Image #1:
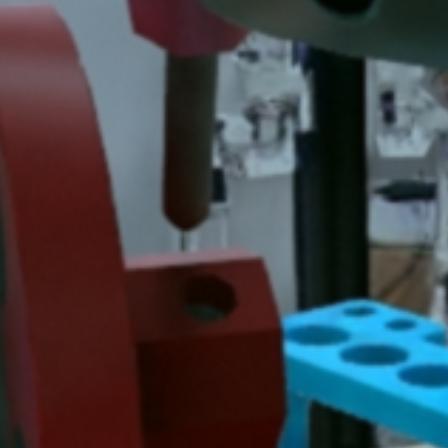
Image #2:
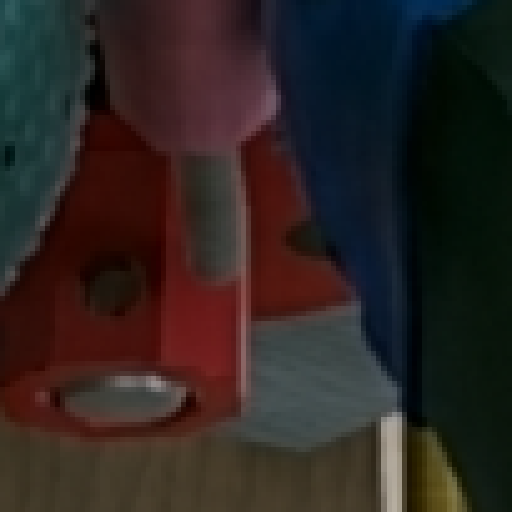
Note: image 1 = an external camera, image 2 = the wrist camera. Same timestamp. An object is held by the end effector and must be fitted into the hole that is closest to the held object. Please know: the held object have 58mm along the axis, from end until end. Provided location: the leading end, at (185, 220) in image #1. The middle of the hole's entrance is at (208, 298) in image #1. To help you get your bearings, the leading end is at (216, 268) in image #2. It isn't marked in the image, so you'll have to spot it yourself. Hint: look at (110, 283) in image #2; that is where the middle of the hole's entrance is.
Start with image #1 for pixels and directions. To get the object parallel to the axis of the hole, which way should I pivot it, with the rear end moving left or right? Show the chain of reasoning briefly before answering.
Leading end at (185, 220)
30 mm back along its center line: (194, 12)
If it were straight, that would be at (219, 12)
The difference has a component of 25.1 px left
At about 10.93 px/mm, that's 25.1 / 10.93 = 2.3 mm
Its rear end leans asin(2.3 / 30) = 4° that way, so its leading end points right
=> Right
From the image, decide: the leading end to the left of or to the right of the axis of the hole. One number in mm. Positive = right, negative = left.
-3.6
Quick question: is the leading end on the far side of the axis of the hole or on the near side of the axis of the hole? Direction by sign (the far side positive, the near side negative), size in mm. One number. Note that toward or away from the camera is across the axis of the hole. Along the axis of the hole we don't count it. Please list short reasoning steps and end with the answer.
Image #1: leading end at (185, 220), hole at (208, 298)
Image #2: leading end at (216, 268), hole at (110, 283)
Let g be the gap along the axis, d the offset away from image #1's camera, and s the offset to the right in image #1
s ≈ -3.6 mm
In image #1 it looks 7.5 mm out along the axis: 0.61 g + 0.79 d + 0.01 s = 7.5
In image #2 it looks -1.6 mm out along the axis: 0.37 g - 0.56 d - 0.74 s = -1.6
Solving: g = 1.3 mm, d = 8.5 mm
=> 8.5
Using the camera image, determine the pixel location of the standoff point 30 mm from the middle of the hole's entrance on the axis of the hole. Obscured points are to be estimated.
(245, 96)
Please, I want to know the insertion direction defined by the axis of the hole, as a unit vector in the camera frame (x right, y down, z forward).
[-0.14, 0.57, 0.81]
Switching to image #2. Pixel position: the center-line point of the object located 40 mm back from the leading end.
(191, 9)
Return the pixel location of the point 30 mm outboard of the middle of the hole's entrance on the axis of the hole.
(68, 132)
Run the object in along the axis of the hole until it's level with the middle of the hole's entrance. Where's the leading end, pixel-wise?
(217, 273)
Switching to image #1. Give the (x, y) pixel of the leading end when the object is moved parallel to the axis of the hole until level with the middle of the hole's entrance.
(184, 228)
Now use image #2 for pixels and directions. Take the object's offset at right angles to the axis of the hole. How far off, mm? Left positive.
-9.1 mm
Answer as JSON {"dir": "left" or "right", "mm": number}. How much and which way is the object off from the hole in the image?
{"dir": "right", "mm": 9.1}
